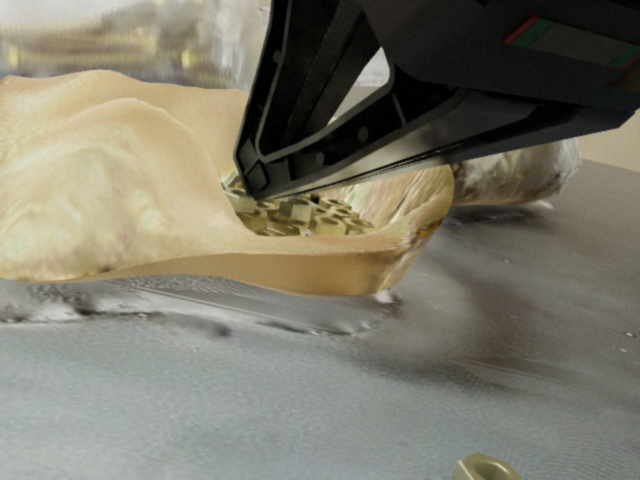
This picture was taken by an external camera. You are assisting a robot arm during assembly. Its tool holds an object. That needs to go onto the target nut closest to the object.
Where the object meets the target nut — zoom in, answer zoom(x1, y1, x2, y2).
zoom(220, 150, 320, 250)
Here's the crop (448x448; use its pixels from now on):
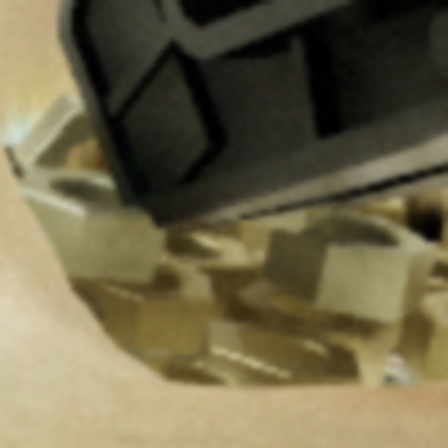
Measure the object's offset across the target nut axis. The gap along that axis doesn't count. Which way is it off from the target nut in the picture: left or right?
Left
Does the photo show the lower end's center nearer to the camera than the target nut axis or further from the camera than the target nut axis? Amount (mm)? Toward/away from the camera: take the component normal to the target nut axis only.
9.0 mm further
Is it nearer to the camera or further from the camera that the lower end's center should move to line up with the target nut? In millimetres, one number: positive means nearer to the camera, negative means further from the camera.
9.0
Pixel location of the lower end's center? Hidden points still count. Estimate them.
(247, 202)
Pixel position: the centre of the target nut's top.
(285, 347)
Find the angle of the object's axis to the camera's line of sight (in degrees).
73.0
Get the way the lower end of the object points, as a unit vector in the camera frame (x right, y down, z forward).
[-0.25, 0.91, 0.33]
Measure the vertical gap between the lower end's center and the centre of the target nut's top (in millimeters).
4.7
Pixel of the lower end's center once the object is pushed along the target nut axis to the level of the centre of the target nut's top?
(228, 285)
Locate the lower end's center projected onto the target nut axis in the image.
(306, 260)
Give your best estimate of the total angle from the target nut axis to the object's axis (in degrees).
3.3
